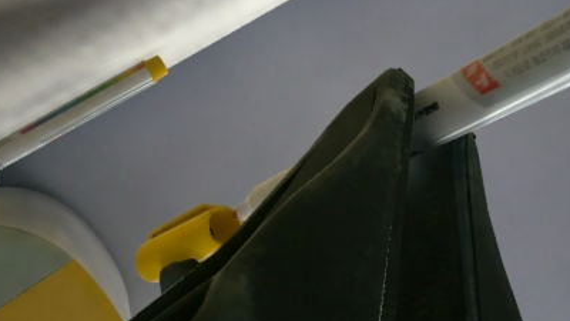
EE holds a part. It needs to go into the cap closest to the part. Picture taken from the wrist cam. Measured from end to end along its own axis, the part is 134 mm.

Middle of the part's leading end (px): (233, 217)
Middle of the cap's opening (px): (224, 226)
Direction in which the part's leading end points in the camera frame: [-0.58, 0.34, 0.74]
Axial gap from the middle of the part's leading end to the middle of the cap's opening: 9.2 mm
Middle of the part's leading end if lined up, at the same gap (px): (244, 216)
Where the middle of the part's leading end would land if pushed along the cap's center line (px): (214, 226)
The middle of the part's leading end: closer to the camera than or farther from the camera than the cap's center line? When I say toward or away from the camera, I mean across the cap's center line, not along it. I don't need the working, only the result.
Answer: Closer
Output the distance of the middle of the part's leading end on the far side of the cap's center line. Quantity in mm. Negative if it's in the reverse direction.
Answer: -2.8
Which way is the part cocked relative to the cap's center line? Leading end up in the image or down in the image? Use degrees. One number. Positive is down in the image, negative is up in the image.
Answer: 0
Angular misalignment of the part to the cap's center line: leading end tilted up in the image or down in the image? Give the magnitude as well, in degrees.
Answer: 0°
